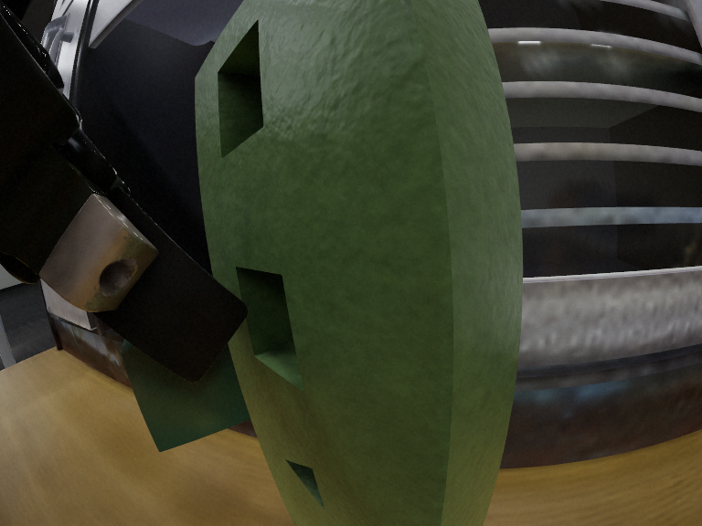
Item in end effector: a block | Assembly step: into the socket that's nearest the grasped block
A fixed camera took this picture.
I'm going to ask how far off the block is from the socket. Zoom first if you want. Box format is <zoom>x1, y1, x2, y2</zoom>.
<zoom>70, 180, 330, 440</zoom>
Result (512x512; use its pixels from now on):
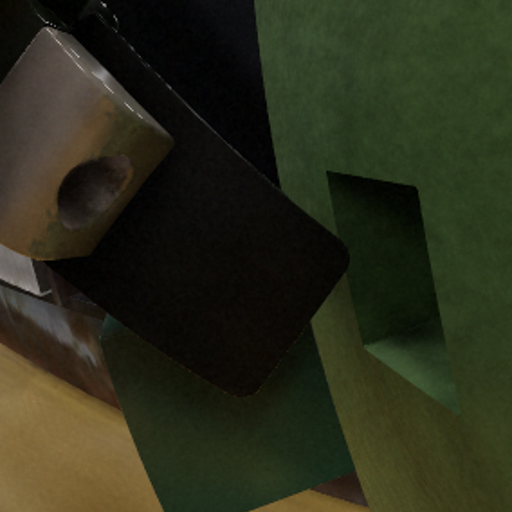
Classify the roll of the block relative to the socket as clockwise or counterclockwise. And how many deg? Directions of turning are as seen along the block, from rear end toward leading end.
Counterclockwise, 8°
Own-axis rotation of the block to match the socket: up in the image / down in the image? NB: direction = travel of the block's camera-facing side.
Down
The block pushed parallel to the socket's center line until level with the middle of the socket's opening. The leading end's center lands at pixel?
(368, 337)
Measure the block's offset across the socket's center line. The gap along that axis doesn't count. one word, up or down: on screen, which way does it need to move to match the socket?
up
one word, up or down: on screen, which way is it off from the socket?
down
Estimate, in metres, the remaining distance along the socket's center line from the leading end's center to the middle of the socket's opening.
0.0110 m
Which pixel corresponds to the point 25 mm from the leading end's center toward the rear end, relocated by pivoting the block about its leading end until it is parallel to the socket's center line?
(135, 416)
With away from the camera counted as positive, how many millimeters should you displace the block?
-13.9 mm
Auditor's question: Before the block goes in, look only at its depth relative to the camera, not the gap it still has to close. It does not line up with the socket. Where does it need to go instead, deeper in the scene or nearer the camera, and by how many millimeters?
Nearer the camera, 13.9 mm
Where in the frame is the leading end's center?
(300, 362)
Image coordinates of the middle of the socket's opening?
(383, 283)
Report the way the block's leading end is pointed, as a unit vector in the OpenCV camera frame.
[0.75, -0.17, 0.64]
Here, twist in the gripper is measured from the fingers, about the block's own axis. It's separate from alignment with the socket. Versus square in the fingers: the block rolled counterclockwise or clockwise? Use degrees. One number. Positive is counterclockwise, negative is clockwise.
+11
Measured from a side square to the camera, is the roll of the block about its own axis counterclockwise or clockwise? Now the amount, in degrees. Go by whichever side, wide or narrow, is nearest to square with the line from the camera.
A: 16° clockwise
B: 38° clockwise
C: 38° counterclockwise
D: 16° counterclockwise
A
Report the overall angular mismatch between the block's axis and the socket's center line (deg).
1°
